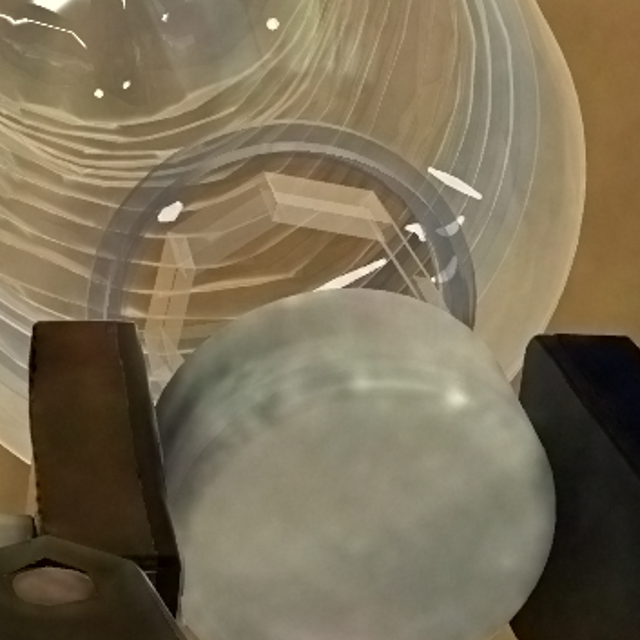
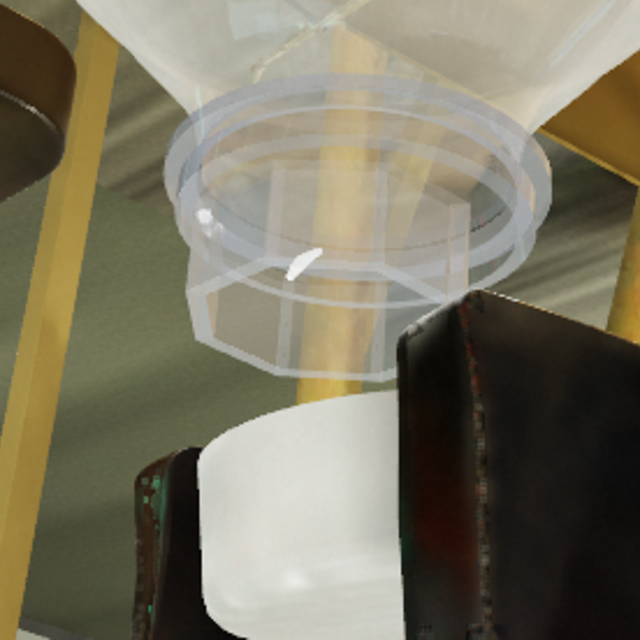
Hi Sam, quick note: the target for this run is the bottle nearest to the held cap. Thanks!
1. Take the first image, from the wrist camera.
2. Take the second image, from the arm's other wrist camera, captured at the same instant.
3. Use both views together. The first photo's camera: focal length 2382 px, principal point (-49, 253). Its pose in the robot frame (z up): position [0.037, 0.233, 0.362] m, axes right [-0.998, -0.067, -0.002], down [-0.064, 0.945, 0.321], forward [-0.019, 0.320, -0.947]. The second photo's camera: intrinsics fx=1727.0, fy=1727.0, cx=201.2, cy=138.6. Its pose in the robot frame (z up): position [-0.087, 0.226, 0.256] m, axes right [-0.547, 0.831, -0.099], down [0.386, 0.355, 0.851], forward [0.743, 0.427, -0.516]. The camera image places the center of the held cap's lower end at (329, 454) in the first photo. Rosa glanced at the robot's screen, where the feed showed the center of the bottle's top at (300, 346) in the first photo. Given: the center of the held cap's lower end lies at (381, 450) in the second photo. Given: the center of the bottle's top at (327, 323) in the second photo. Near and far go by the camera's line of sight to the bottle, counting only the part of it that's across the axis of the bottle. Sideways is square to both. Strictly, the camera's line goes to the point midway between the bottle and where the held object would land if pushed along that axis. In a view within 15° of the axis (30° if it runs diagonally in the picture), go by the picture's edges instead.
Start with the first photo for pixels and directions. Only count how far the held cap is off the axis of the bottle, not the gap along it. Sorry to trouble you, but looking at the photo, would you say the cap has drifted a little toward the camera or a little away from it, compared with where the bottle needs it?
away

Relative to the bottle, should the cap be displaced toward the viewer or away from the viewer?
Toward the viewer

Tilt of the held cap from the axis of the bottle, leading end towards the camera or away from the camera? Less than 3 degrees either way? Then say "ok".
Towards

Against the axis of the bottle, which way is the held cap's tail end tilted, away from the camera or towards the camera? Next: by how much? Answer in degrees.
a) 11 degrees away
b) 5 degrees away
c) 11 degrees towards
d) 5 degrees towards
a
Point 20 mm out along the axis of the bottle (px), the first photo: (343, 457)
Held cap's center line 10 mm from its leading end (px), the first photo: (355, 540)
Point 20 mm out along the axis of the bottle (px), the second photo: (309, 590)
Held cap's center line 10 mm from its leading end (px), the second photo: (400, 590)
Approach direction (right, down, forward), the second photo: [0.10, -0.85, 0.52]
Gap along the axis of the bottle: 8.9 mm
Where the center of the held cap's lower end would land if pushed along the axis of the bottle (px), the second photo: (387, 337)
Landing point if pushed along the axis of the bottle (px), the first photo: (311, 405)

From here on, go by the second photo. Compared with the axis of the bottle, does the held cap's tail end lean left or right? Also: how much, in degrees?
10 degrees right
